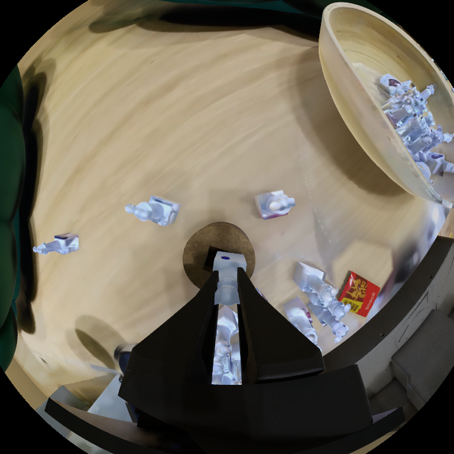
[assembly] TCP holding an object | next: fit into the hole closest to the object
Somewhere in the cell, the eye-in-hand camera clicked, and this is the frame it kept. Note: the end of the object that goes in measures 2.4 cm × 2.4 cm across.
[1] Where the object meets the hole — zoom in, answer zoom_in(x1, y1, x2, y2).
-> zoom_in(170, 210, 270, 310)
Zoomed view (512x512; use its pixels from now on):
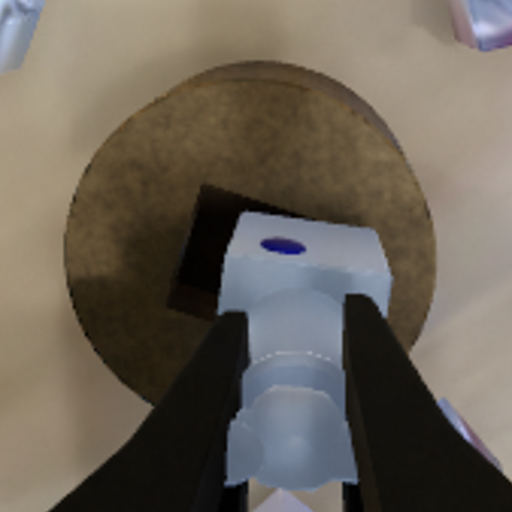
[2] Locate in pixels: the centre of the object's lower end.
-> (299, 284)
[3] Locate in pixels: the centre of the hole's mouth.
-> (247, 267)
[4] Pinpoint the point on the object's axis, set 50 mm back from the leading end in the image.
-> (295, 385)
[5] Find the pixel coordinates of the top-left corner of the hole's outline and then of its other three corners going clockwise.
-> (202, 181), (335, 225), (291, 348), (162, 306)
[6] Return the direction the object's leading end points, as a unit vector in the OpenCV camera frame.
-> [0.02, -0.05, 1.00]
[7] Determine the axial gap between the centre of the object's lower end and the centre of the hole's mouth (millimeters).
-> 2 mm
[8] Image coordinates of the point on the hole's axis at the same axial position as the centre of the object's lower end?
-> (246, 270)
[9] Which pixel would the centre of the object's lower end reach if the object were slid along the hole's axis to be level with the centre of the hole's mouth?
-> (300, 281)
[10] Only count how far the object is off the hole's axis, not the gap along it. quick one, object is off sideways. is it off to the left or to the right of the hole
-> to the right
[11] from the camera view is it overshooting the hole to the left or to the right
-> to the right
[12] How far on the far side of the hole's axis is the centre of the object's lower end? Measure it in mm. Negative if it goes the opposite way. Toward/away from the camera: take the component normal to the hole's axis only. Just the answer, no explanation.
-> 1
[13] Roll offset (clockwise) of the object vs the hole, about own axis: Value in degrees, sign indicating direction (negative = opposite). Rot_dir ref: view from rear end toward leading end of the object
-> -10
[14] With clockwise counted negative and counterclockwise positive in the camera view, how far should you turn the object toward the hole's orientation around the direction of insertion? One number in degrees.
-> -10°
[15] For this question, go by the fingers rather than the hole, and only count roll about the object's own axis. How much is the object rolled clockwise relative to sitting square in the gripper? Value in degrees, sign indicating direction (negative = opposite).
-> 8
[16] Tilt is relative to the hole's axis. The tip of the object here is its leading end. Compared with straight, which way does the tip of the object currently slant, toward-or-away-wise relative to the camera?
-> Away from the camera
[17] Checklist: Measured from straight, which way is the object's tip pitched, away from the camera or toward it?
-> The tip is pitched 3° away from the camera.
